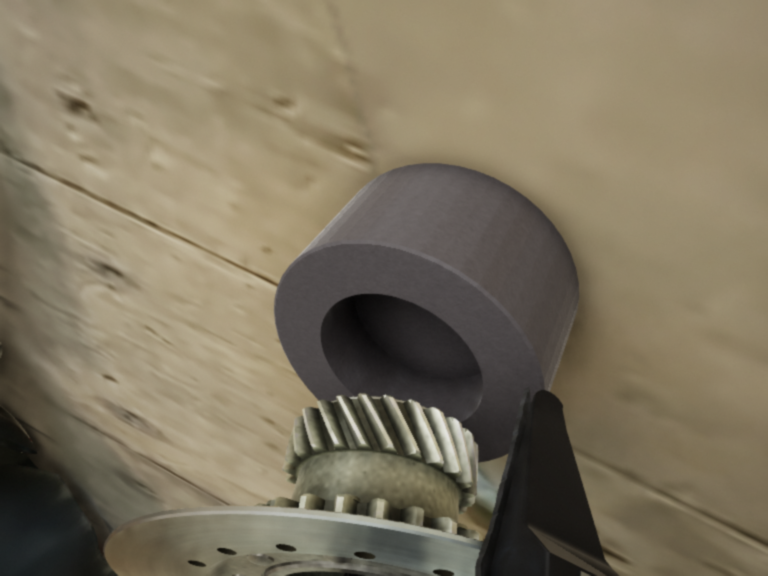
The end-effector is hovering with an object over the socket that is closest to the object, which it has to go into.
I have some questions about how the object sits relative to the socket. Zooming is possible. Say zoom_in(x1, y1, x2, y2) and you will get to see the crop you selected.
zoom_in(240, 146, 670, 576)
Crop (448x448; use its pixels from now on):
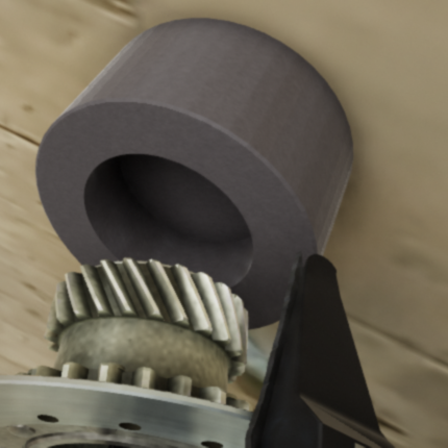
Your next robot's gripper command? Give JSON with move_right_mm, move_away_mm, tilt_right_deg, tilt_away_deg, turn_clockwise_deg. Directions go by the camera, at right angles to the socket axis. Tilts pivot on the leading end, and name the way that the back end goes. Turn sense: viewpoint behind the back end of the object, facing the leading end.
{"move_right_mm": -6.6, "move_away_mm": -3.9, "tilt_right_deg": -19, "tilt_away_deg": -5, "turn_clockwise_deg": 0}
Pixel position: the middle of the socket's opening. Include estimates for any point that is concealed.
[164, 228]
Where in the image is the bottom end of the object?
[151, 302]
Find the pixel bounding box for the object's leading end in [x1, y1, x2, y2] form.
[59, 252, 246, 342]
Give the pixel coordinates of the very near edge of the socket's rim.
[196, 171]
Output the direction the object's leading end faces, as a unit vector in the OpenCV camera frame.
[0.14, -0.76, 0.63]
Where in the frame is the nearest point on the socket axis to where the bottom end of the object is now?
[133, 280]
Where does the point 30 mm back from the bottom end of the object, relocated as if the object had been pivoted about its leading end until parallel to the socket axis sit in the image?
[93, 406]
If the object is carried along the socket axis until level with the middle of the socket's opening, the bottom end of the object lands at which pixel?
[181, 249]
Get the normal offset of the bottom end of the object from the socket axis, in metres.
0.0077 m
